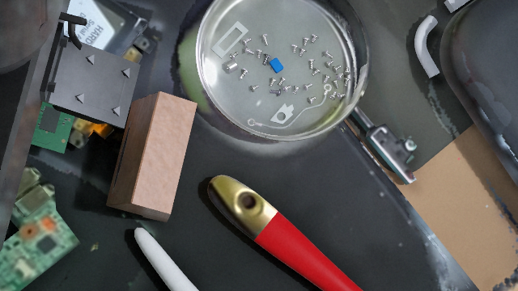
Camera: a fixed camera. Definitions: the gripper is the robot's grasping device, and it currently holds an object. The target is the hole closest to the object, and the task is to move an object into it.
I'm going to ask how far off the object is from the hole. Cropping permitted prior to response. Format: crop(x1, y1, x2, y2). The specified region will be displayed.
crop(0, 60, 160, 220)
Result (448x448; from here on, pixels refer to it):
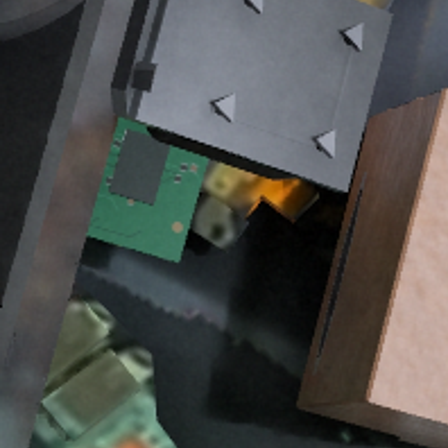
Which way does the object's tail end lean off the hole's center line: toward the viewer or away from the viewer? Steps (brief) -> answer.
If it were straight, the object would be seen about 77° from end-on
It's seen about 82° from end-on
Its tail end leans 82 - 77 = 5° away from the viewer, so its leading end points toward the viewer
=> away
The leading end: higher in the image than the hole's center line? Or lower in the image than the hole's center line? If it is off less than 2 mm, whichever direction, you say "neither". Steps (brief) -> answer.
Leading end at (201, 181), hole at (340, 272)
Gap along the axis ≈ 26.8 mm
Pushed straight in, it lands at (344, 224)
Its miss has a component of 47.4 px toward the top of the picture
Scale that way ≈ 5.65 px/mm
Offset = 47.4 / 5.65 = 8.4 mm
=> higher
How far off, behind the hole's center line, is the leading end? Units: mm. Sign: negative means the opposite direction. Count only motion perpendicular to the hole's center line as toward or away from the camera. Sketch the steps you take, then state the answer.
Leading end at (201, 181), hole at (340, 272)
Gap along the axis ≈ 26.8 mm
Pushed straight in, it lands at (344, 224)
Its miss has a component of 9.9 px away from the viewer
Scale that way ≈ 1.59 px/mm
Offset = 9.9 / 1.59 = 6.2 mm
=> 6.2
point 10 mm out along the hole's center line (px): (287, 256)
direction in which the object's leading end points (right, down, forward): [0.91, 0.29, 0.31]
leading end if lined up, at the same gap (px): (195, 229)
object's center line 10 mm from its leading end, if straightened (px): (147, 164)
